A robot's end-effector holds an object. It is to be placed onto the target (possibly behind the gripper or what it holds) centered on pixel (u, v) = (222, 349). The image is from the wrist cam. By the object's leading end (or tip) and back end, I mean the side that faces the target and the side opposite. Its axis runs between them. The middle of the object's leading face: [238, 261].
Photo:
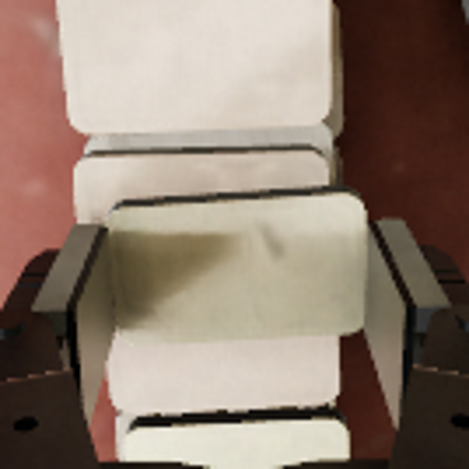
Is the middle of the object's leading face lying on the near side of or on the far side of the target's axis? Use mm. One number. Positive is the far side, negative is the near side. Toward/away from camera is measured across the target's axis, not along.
-22.0
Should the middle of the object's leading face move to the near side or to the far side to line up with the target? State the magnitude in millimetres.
Far side, 22.0 mm
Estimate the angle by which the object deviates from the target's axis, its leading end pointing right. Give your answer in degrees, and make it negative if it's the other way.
0
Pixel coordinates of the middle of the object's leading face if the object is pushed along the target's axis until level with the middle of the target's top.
[237, 250]
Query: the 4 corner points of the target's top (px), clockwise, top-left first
[97, 292], [337, 277], [342, 404], [113, 417]
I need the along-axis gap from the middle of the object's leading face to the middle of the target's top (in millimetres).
5.3 mm
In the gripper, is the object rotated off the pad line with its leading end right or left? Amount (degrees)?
Hard to tell from this view: probably between 18° left and 15° right. I'd look again from closer, or from another side.
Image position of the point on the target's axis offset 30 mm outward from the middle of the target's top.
[220, 441]
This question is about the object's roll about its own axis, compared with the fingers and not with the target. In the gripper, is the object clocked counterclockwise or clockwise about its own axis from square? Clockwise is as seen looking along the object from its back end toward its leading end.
Counterclockwise
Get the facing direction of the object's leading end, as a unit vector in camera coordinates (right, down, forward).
[0.02, -0.31, 0.95]
